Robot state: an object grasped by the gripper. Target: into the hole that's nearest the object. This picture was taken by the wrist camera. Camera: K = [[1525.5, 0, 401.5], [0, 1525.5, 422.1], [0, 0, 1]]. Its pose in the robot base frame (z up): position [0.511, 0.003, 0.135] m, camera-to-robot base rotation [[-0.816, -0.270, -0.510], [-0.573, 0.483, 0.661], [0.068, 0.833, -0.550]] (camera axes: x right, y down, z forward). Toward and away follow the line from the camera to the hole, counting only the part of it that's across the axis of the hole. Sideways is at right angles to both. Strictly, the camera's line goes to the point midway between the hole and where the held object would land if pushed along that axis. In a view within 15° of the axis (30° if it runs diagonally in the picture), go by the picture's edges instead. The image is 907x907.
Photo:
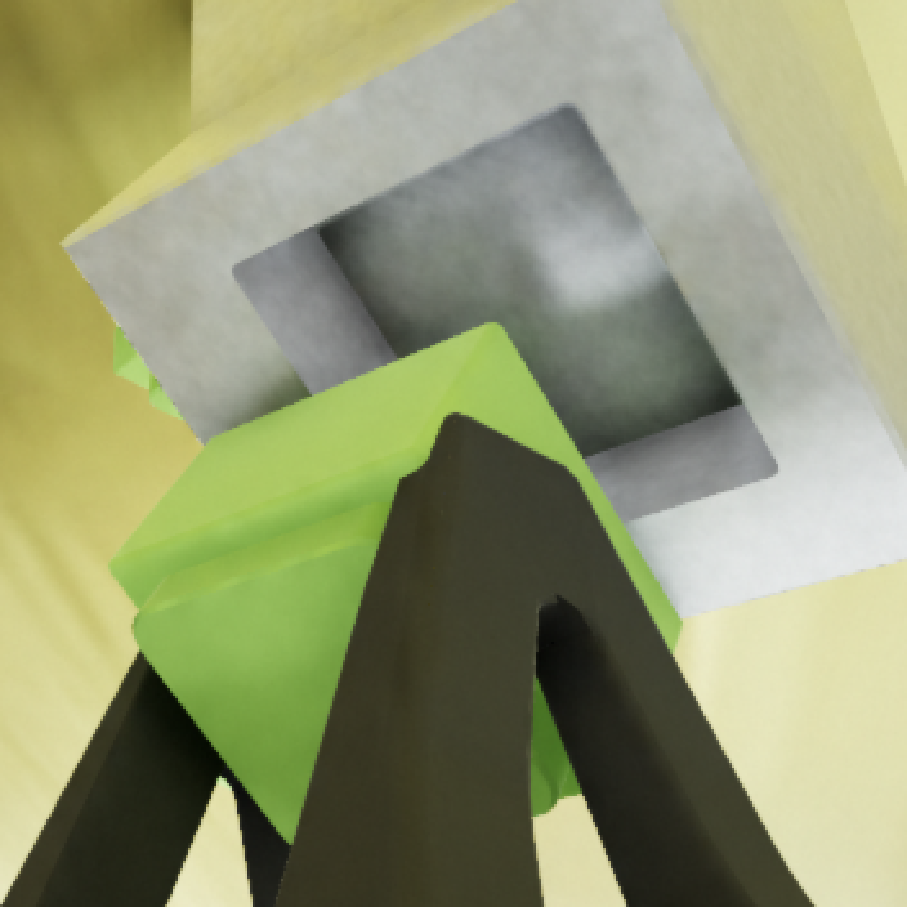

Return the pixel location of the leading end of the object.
(440, 529)
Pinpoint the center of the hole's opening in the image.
(496, 367)
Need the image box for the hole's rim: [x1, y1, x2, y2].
[227, 97, 783, 581]
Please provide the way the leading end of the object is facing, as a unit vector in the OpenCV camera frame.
[0.34, -0.52, 0.78]
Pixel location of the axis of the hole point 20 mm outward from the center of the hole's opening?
(413, 508)
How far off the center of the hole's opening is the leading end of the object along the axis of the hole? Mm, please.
0.8 mm
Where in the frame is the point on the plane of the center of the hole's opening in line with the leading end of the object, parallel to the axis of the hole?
(443, 524)
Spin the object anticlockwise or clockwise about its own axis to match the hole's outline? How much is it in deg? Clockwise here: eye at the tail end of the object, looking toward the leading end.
0°
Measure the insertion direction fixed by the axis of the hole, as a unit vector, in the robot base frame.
[-0.54, 0.07, -0.84]
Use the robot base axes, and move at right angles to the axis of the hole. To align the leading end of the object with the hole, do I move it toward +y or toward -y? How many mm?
-y, 15.6 mm
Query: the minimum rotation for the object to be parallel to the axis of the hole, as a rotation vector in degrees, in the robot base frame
[0, 0, 0]
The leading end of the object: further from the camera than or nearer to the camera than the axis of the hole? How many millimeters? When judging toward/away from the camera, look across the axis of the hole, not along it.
Further, 17.2 mm
